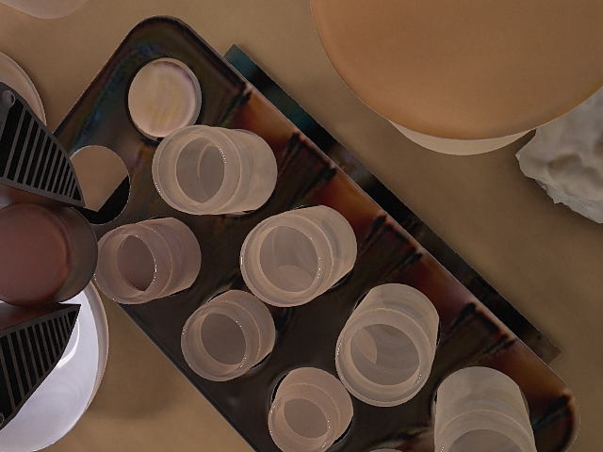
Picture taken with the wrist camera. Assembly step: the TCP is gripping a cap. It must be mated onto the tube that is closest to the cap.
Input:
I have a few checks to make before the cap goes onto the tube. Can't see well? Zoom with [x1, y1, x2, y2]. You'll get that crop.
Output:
[0, 100, 280, 380]
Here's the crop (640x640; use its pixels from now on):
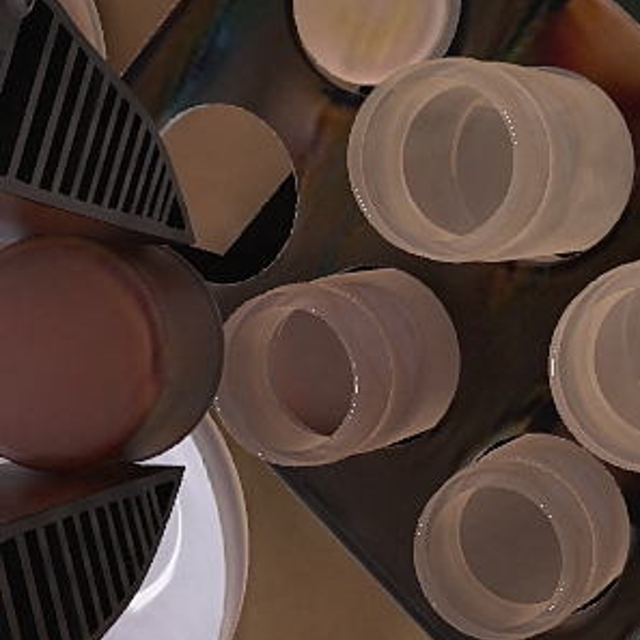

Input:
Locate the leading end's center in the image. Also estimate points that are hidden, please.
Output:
(117, 349)

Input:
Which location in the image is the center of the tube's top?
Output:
(284, 379)

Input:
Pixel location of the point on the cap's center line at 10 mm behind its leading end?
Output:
(74, 351)

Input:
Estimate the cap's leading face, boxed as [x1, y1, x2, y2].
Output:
[10, 234, 226, 464]

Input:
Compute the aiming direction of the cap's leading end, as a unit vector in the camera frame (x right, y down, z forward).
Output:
[0.12, 0.02, 0.99]

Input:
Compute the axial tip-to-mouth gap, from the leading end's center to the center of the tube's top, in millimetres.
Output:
20

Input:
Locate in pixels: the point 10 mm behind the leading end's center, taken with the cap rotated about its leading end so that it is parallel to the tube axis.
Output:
(65, 358)

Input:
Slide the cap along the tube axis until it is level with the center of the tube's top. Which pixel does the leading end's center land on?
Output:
(207, 333)

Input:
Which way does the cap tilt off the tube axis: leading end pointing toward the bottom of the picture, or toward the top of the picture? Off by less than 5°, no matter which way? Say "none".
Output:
none

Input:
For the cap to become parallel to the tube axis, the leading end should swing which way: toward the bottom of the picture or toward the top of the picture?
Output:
Up

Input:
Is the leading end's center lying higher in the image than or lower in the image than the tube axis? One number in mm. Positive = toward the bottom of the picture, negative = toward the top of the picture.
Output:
-9

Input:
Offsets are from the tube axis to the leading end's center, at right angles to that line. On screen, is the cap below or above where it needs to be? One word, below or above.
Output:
above

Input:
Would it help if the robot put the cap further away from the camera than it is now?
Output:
No

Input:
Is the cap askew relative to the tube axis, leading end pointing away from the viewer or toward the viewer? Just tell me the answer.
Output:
Away

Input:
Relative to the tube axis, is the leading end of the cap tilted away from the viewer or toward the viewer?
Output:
Away
